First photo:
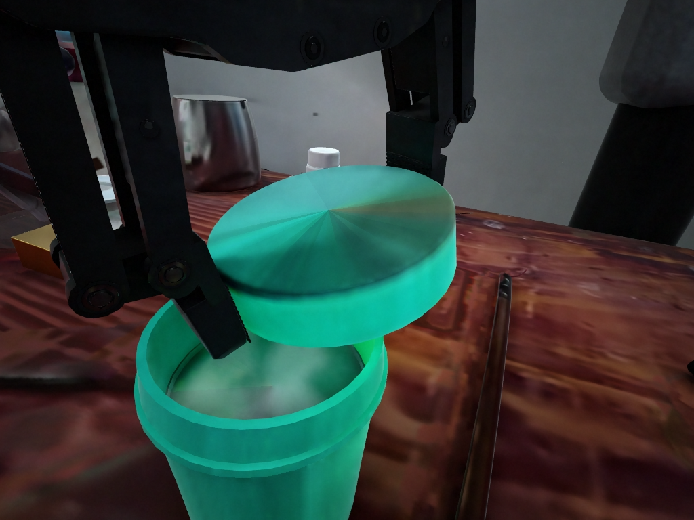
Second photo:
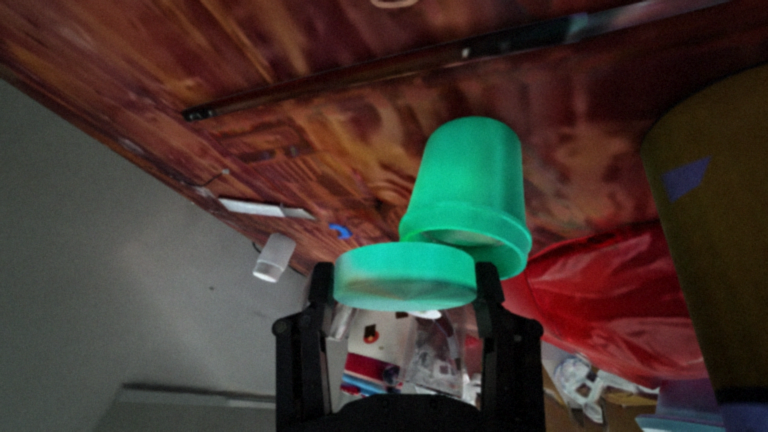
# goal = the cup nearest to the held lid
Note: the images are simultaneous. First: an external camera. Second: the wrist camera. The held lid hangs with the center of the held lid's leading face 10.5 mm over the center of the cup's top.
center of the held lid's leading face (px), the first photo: x=337, y=257
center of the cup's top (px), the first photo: x=268, y=323
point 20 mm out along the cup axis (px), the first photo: x=264, y=254
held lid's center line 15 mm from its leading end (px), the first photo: x=328, y=211
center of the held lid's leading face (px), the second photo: x=403, y=268
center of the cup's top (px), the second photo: x=458, y=258
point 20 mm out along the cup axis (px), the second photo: x=453, y=298
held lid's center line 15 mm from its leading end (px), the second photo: x=404, y=299
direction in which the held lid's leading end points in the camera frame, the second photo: [0.01, -0.88, 0.47]
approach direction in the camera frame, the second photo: [0.24, -0.83, 0.50]
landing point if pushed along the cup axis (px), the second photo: x=407, y=248
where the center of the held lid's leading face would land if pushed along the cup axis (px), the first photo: x=336, y=287
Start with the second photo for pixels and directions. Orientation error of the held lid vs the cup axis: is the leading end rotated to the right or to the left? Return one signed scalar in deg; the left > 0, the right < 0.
13
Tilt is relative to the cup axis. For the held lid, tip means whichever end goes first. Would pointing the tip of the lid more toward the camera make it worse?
Yes
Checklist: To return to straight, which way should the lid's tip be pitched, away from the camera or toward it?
The tip should be pitched 4° away from the camera.
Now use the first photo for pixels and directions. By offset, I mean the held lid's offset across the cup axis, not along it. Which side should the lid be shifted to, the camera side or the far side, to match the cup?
The camera side, 17 mm.
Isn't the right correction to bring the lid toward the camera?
Yes
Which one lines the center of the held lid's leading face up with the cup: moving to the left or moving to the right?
left
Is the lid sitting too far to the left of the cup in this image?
No
